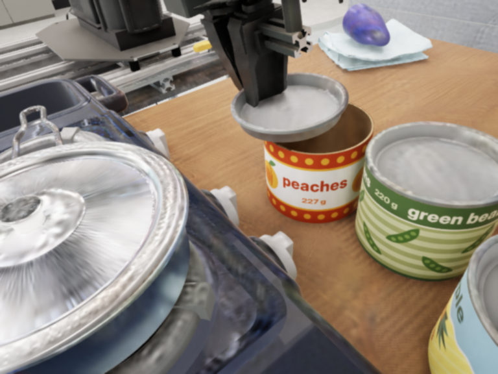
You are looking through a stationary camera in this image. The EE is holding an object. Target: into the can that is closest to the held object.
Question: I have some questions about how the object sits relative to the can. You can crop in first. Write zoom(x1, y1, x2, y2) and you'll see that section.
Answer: zoom(100, 0, 410, 310)
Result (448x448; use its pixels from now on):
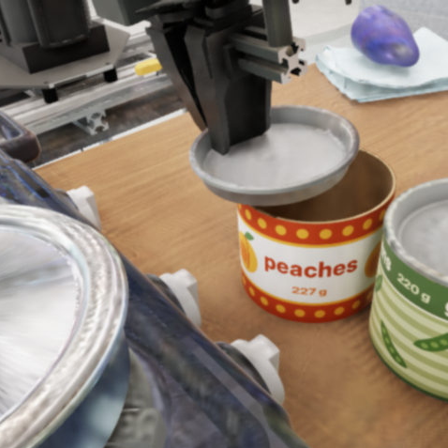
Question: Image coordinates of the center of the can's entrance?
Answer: x=314, y=178
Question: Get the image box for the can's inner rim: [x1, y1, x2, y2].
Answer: [238, 143, 393, 222]
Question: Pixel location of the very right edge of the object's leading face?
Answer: x=350, y=157
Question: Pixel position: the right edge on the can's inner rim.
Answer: x=393, y=177
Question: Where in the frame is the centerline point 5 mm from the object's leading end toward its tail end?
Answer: x=272, y=151
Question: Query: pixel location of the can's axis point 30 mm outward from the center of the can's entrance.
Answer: x=317, y=108
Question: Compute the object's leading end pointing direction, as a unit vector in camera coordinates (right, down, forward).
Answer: [0.15, 0.73, 0.66]
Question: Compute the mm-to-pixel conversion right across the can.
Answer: 2.4
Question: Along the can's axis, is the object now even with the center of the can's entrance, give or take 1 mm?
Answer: no
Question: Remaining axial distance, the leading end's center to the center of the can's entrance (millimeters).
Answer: 9 mm
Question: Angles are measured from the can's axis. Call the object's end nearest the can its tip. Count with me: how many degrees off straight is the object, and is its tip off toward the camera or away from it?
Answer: 2 degrees, away from the camera.
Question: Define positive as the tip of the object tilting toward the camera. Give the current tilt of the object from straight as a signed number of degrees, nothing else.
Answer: -2
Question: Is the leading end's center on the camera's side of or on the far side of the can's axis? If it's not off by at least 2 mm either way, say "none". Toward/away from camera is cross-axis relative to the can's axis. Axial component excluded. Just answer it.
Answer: camera's side
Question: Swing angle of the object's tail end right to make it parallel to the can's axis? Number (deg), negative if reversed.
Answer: 3
